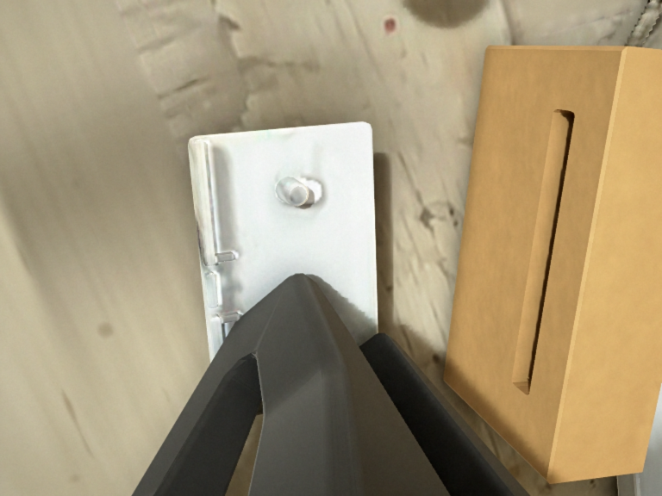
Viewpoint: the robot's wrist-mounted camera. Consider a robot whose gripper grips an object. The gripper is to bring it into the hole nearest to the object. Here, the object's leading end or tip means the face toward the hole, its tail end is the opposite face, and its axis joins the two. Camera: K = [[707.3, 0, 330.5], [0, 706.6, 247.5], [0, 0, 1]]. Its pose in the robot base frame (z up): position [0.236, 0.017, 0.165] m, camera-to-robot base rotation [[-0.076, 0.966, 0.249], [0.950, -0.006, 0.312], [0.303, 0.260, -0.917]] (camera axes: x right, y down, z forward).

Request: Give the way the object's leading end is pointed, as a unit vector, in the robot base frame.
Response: [-0.13, 0.99, -0.06]

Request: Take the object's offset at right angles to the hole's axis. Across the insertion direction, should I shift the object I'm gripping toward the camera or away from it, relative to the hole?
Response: I should shift it toward the camera.

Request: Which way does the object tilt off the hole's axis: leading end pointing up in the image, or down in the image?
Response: Up

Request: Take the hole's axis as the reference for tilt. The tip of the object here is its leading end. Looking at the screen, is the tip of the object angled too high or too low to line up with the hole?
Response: Too high

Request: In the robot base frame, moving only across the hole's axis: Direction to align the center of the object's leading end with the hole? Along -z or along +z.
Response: +z

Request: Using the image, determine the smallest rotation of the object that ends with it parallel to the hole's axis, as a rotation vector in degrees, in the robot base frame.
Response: [3, 0, -7]

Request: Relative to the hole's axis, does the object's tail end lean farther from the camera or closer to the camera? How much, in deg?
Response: Closer, 1°

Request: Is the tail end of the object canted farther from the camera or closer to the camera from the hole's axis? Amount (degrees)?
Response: Closer, 1°
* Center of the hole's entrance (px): (540, 257)
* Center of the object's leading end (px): (374, 261)
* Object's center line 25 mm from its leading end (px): (216, 287)
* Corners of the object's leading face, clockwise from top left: (368, 125), (373, 126), (380, 385), (375, 381)
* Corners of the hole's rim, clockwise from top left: (553, 108), (575, 111), (528, 397), (511, 382)
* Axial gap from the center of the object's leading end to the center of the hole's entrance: 27.3 mm
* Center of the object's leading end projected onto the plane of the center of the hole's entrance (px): (525, 259)
